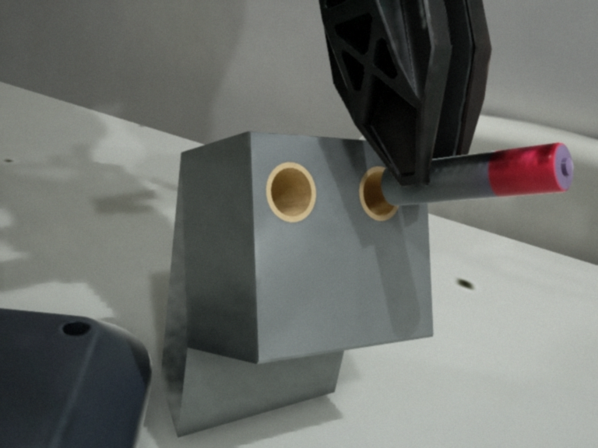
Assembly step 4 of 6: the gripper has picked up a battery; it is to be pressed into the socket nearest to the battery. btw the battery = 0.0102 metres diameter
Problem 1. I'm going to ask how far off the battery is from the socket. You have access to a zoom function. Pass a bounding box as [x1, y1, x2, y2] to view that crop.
[310, 80, 540, 310]
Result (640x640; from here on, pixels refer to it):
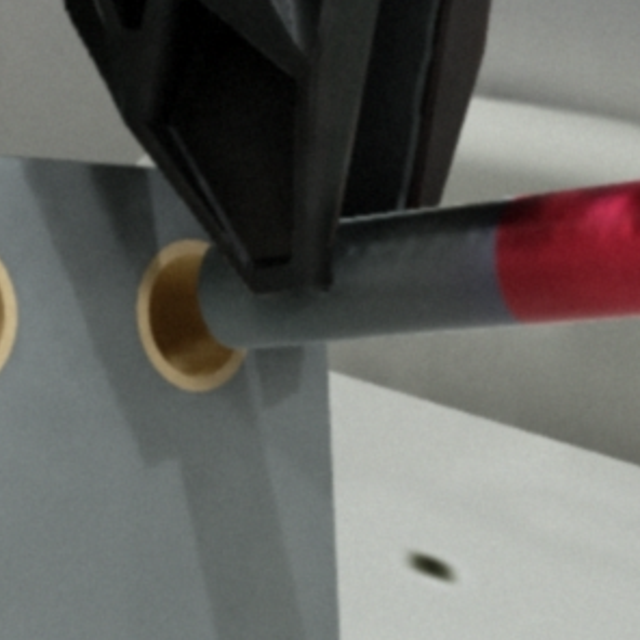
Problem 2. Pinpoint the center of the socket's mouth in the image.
(195, 315)
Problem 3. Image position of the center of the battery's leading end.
(225, 293)
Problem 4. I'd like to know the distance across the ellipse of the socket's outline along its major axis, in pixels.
124
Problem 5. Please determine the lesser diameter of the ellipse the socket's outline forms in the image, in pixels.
92
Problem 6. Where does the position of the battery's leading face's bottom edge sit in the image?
(231, 350)
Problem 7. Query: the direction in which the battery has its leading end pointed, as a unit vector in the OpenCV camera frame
[-0.73, 0.05, 0.69]
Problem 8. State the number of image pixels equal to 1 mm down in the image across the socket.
10.9
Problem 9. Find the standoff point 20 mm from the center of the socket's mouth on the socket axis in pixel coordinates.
(357, 294)
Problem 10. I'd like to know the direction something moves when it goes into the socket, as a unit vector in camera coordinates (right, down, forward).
[-0.57, 0.05, 0.82]
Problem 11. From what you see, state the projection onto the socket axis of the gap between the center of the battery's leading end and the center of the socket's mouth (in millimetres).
4.3
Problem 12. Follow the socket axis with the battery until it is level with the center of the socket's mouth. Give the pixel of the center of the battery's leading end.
(193, 297)
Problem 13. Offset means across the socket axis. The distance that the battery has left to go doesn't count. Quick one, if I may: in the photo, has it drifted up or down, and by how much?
Up, 1.6 mm
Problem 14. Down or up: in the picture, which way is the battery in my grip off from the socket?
up
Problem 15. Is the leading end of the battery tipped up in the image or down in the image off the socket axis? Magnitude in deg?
1 degree up
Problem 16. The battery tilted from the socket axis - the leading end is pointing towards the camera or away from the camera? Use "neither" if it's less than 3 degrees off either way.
towards
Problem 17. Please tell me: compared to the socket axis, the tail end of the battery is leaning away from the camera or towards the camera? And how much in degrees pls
12 degrees away
